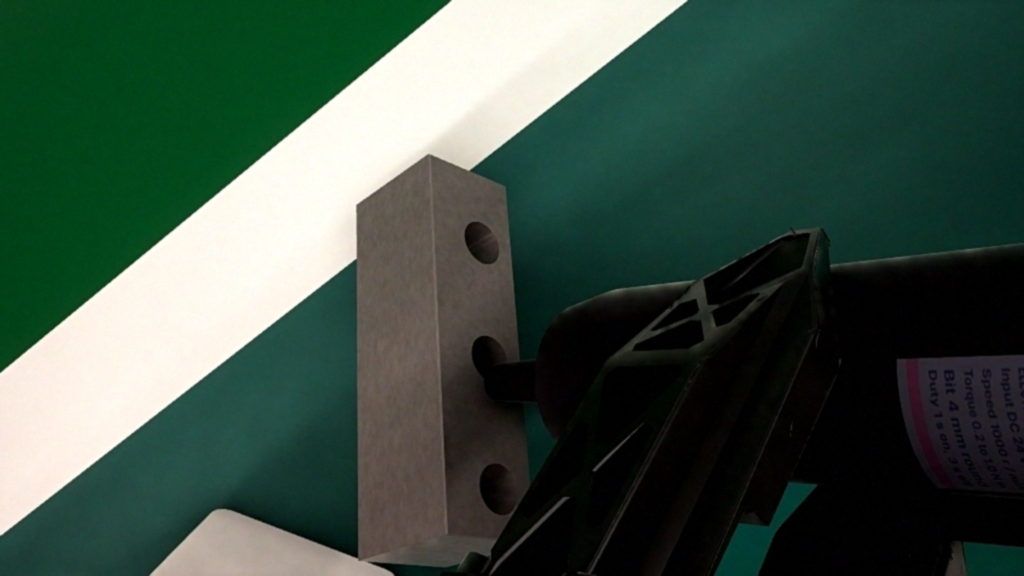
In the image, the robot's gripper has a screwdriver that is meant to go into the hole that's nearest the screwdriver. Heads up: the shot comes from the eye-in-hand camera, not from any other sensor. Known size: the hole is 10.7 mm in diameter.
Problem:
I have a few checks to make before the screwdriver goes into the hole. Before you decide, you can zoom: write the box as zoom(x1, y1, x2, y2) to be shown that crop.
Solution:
zoom(460, 290, 640, 470)
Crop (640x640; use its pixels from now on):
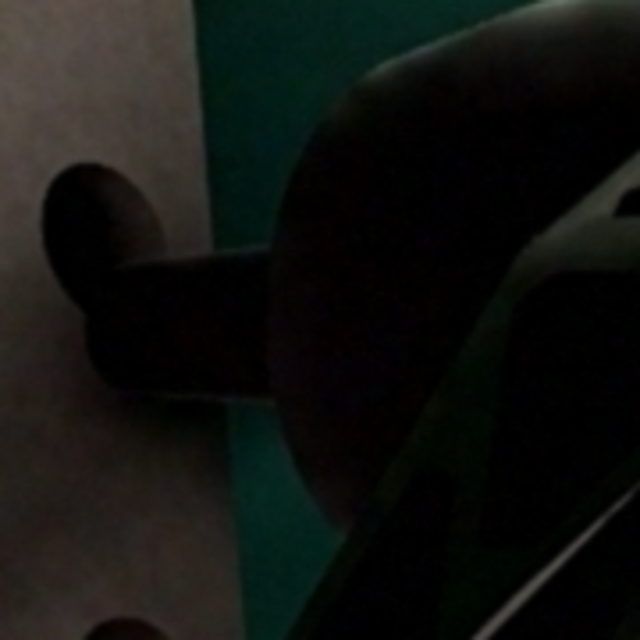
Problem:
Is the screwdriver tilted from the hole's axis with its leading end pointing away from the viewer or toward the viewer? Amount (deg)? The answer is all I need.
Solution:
away, 8°
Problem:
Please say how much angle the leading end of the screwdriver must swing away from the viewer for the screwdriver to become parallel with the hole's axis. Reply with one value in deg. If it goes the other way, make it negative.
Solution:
-8
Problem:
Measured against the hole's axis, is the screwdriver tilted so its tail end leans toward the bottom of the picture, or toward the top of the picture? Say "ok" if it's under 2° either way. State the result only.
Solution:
down
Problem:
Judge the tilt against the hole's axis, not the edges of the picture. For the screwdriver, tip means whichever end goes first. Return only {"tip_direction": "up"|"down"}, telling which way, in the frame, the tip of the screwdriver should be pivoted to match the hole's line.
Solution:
{"tip_direction": "down"}
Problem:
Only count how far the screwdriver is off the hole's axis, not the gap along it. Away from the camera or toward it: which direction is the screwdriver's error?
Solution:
Toward the camera.
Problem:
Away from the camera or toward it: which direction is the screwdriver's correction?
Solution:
Away from the camera.
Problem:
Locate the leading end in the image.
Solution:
(133, 327)
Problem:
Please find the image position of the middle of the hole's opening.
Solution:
(106, 244)
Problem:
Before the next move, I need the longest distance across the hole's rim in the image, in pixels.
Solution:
174 px
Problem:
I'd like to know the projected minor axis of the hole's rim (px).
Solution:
118 px
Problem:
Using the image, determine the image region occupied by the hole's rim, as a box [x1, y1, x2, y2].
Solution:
[40, 162, 170, 328]
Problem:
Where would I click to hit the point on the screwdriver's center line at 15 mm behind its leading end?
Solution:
(308, 323)
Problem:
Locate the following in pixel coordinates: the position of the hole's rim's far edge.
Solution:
(159, 221)
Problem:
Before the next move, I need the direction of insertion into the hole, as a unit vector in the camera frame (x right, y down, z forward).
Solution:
[-0.68, 0.36, 0.64]
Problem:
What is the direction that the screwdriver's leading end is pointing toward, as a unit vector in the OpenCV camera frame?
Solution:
[-0.68, 0.09, 0.73]
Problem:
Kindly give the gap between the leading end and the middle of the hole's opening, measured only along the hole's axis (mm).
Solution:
1.4 mm
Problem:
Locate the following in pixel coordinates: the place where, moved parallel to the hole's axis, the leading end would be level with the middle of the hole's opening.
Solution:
(118, 333)
